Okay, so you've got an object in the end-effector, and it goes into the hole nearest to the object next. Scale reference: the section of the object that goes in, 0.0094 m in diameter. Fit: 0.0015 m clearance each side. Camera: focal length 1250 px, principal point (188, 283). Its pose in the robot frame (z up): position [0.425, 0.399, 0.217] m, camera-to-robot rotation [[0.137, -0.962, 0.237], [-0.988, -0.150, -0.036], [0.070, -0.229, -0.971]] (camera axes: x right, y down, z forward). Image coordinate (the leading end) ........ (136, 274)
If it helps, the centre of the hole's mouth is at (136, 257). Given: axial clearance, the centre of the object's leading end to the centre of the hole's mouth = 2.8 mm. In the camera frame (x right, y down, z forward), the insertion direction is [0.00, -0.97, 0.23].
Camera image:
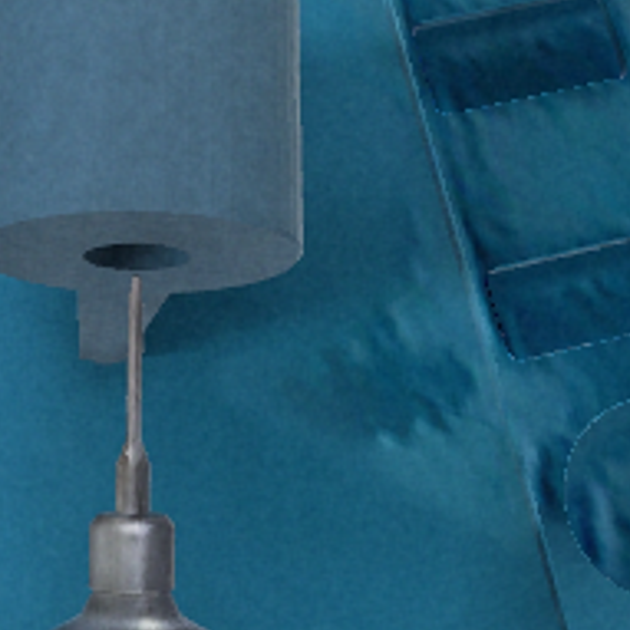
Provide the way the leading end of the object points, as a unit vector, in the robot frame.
[0.98, 0.13, 0.14]
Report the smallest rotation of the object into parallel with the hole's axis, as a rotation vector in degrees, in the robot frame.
[-1, 8, 0]
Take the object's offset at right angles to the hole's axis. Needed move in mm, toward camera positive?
-3.2 mm
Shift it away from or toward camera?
Away
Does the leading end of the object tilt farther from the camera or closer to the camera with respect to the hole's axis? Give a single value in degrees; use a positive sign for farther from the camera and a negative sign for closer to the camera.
-8
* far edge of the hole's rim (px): (136, 270)
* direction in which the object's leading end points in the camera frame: [0.01, -1.00, 0.09]
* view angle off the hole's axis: 76°
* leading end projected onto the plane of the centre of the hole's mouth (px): (137, 250)
